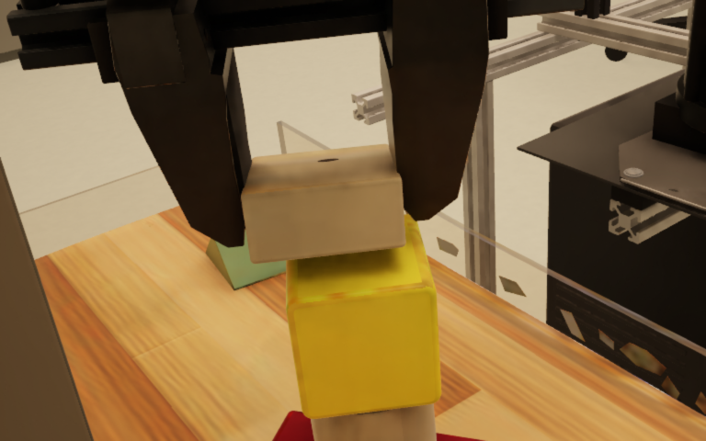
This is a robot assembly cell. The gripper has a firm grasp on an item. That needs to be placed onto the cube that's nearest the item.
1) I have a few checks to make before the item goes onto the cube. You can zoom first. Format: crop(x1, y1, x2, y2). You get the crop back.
crop(130, 81, 490, 441)
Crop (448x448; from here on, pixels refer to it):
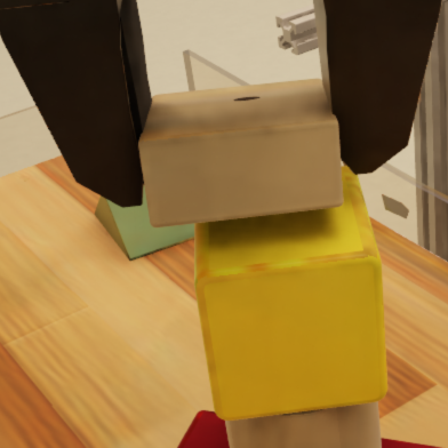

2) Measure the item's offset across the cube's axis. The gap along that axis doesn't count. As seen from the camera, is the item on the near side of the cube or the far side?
far

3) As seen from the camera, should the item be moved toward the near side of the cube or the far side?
near

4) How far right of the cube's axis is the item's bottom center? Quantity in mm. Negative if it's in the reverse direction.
-5.1
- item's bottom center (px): (246, 188)
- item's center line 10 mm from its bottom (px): (239, 130)

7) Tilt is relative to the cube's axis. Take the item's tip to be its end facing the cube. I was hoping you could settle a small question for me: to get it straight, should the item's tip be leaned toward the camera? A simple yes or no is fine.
No

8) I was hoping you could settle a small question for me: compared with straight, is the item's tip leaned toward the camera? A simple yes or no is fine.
Yes

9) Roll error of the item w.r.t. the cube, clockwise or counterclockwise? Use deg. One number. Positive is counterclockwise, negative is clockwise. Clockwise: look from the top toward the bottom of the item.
0

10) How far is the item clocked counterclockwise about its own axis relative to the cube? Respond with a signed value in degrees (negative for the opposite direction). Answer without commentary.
0
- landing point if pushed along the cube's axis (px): (248, 206)
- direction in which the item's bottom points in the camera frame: [0.11, 0.95, 0.30]
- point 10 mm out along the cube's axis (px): (274, 159)
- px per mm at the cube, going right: 6.1
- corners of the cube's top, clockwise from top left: (196, 179), (354, 161), (378, 252), (194, 272)

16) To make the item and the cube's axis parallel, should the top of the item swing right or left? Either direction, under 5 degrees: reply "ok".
ok
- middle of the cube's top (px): (280, 213)
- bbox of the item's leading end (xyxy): [150, 153, 344, 229]
